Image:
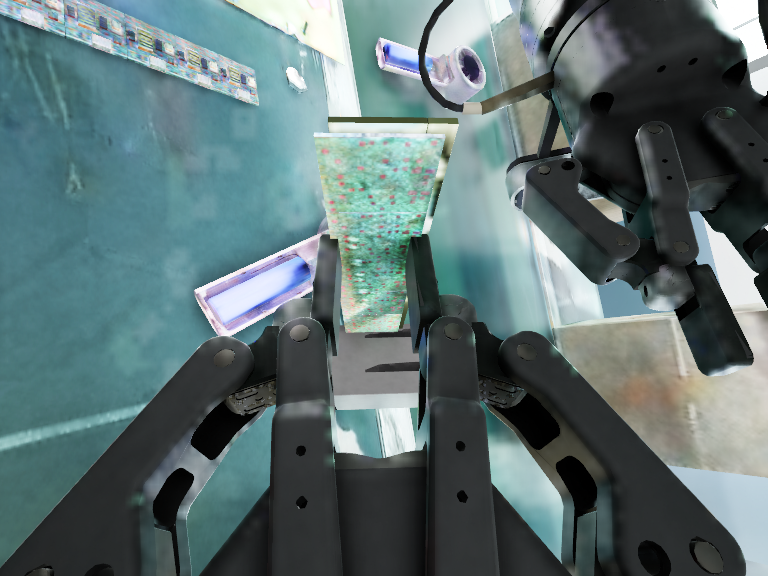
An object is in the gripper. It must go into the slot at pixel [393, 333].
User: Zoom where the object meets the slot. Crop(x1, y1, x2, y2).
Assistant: crop(280, 170, 460, 350)
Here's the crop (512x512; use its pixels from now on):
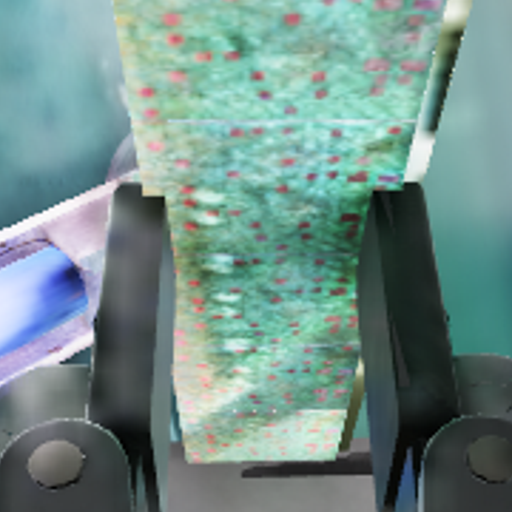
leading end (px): (268, 451)
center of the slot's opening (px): (324, 464)
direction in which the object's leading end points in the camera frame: [-0.04, 0.43, 0.90]
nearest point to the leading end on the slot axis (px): (324, 463)
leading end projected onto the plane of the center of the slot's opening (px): (268, 452)
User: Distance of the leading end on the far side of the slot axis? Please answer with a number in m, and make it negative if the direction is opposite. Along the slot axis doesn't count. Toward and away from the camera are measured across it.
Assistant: 0.0008
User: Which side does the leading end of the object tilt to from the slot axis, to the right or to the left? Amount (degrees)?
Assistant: left, 0.1°
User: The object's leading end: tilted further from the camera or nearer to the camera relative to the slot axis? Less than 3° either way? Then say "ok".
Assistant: ok
